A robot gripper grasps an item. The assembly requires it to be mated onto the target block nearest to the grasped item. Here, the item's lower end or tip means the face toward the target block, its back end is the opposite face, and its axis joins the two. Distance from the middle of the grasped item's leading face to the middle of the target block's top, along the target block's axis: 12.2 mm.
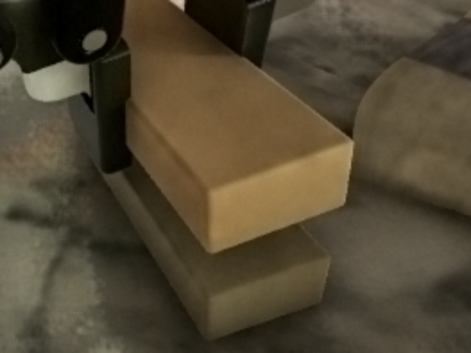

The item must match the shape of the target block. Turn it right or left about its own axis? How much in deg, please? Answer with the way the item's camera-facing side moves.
0.3° left
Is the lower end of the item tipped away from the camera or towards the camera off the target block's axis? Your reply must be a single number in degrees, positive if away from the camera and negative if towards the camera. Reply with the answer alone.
-1.0
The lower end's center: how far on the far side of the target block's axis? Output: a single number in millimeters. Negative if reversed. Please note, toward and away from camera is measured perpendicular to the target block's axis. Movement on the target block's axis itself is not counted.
-0.5
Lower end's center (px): (172, 116)
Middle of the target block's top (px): (173, 156)
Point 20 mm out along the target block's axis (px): (172, 86)
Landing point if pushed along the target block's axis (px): (172, 158)
